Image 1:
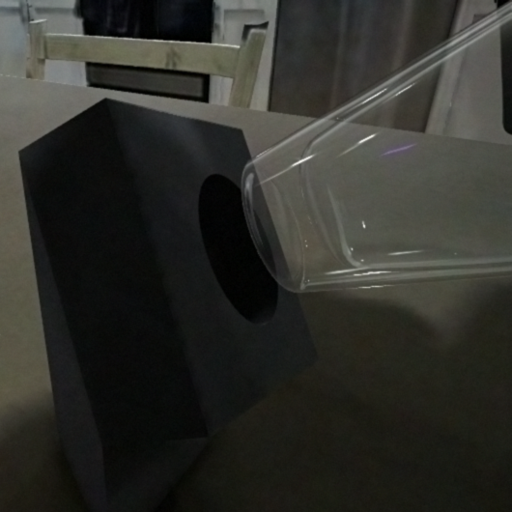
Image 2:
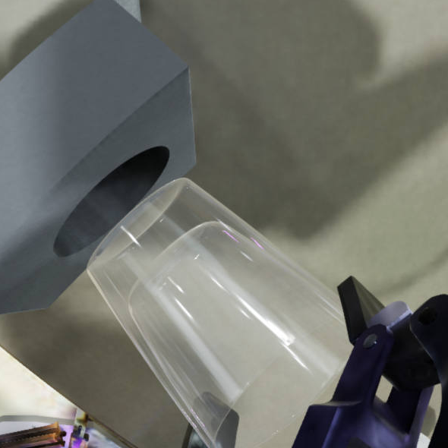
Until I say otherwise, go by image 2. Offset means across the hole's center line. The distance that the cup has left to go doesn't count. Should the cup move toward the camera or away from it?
away

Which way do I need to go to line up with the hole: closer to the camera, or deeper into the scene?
Deeper into the scene.

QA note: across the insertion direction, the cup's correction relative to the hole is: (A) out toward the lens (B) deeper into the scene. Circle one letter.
B
